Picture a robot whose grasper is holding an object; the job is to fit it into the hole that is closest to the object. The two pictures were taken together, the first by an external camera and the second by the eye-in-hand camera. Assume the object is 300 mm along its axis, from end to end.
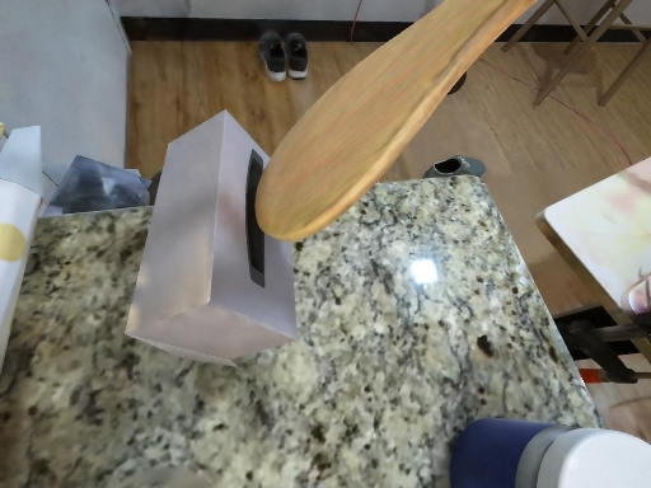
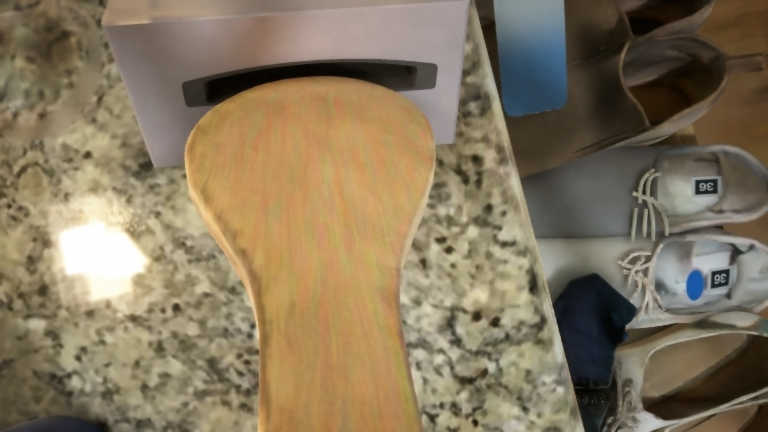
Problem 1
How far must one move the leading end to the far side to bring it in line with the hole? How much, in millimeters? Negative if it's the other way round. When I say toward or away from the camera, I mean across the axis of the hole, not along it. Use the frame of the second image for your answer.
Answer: +0.3
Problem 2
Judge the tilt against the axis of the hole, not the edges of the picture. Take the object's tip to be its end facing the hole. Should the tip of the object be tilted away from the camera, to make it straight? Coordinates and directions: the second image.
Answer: No
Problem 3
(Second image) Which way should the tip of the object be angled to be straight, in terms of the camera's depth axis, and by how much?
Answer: Toward the camera, 16.4°
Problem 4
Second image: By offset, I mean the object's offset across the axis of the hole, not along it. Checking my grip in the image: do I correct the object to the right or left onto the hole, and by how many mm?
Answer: Right, 1.9 mm
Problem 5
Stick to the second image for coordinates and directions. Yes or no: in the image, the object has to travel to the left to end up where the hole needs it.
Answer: No
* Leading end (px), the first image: [258, 208]
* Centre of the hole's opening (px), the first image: [255, 207]
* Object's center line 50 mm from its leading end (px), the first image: [339, 139]
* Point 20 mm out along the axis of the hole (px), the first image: [291, 190]
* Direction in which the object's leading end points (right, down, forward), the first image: [-0.72, 0.46, 0.53]
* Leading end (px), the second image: [305, 83]
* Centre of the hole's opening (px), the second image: [311, 79]
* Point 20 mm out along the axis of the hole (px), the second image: [314, 122]
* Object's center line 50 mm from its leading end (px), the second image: [310, 157]
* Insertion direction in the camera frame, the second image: [-0.12, -0.74, 0.66]
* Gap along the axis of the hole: 2.1 mm
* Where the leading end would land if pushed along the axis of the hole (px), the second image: [305, 79]
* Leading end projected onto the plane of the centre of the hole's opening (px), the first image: [254, 210]
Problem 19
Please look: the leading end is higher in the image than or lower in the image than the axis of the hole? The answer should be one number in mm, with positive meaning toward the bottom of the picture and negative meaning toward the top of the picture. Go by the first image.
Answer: +1.0
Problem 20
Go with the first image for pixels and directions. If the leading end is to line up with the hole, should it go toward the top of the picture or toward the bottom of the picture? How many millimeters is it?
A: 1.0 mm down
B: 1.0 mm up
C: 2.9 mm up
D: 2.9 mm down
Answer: B
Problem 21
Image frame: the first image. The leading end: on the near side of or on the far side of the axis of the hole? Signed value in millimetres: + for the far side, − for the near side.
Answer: -1.6
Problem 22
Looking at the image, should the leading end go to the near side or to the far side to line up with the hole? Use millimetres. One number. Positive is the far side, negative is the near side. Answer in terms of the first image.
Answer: +1.6
